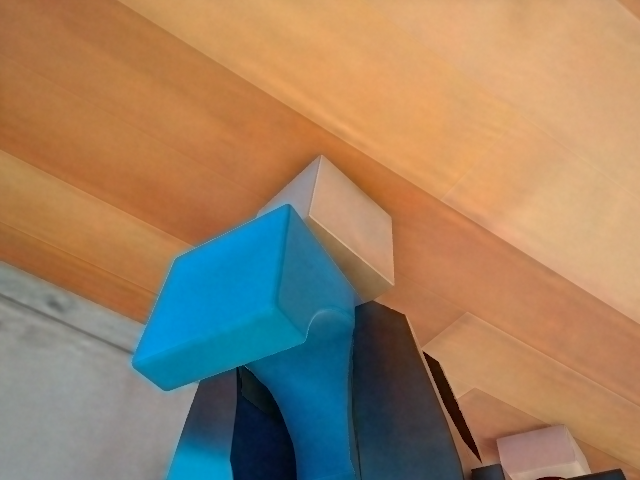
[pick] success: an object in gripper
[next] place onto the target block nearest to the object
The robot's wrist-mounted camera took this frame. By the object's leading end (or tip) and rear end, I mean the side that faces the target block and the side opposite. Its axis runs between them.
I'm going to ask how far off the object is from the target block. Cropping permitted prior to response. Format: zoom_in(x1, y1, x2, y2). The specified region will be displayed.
zoom_in(100, 110, 440, 450)
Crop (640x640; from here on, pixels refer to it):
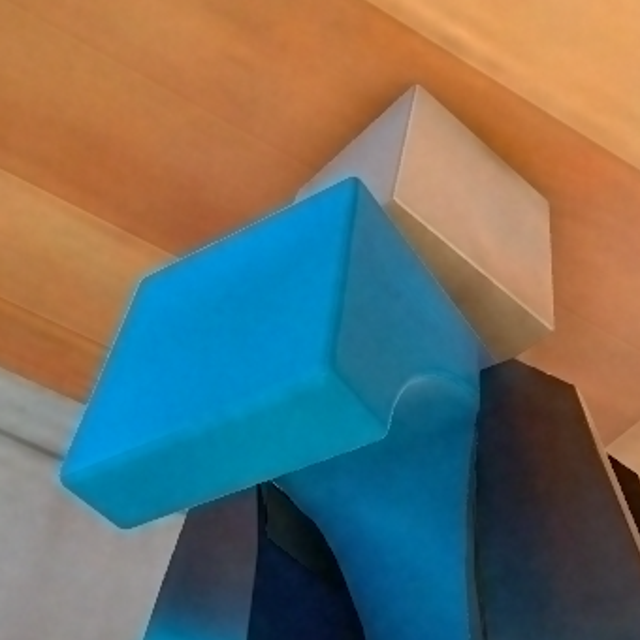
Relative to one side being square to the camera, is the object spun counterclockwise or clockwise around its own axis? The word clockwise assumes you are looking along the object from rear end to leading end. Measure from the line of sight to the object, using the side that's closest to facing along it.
counterclockwise
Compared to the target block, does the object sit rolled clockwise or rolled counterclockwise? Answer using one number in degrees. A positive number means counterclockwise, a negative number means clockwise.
-16
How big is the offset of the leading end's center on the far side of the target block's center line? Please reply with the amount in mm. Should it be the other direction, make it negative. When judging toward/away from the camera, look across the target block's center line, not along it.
+2.8
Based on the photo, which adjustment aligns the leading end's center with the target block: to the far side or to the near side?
near side
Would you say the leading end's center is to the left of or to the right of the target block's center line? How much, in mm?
0.3 mm left
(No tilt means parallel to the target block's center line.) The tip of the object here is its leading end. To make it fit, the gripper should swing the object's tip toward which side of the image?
Right
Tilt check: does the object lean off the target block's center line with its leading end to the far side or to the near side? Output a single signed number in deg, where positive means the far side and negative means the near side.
0
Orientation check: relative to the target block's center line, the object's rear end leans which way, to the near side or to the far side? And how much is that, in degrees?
0°
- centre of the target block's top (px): (400, 325)
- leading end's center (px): (387, 391)
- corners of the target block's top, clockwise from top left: (246, 317), (392, 194), (559, 334), (407, 429)
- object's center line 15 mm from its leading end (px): (379, 491)
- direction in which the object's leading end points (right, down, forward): [0.04, -0.62, 0.79]
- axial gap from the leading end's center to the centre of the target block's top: 9.2 mm
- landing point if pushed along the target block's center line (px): (395, 340)
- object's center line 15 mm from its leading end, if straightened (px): (371, 489)
